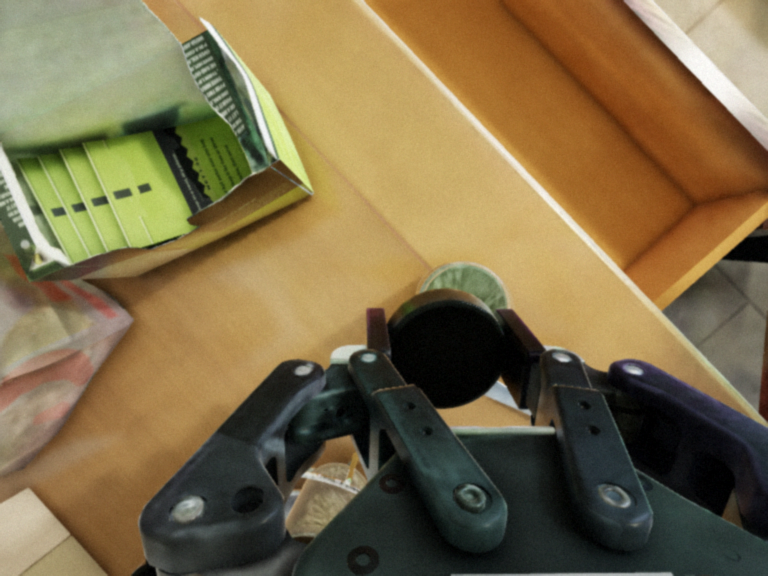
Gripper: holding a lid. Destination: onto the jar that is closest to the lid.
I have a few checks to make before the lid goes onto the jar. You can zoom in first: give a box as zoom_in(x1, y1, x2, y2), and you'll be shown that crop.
zoom_in(310, 200, 570, 460)
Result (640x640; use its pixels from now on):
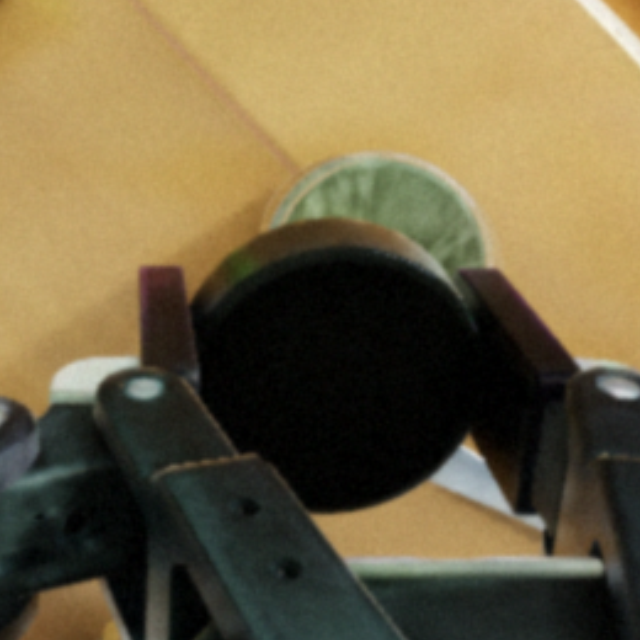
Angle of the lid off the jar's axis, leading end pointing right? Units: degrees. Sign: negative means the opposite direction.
-6
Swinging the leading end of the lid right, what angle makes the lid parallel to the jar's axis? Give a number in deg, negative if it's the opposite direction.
6
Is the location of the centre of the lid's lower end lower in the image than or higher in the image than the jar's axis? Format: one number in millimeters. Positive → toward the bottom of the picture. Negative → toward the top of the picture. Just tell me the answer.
10.7
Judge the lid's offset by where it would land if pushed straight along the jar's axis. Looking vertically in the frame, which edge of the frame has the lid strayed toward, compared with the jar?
The bottom edge
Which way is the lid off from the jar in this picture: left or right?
left
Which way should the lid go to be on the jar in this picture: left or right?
right
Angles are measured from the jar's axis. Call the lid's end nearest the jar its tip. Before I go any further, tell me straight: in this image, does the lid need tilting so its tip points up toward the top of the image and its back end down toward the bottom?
No
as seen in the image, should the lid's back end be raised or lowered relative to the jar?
it should be raised.
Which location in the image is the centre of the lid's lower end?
(322, 350)
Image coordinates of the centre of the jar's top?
(379, 266)
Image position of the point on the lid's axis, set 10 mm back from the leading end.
(333, 382)
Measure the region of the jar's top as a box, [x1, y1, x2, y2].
[278, 165, 482, 367]
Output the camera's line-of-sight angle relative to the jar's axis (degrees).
8
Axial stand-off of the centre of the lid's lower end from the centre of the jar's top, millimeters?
Unclear when looking along the axis: about 11 to 32 mm. A side view would settle it.
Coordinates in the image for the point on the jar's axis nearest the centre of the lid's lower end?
(401, 282)
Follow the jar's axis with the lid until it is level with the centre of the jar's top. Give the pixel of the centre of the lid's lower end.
(312, 324)
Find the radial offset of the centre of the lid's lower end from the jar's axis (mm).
16.3
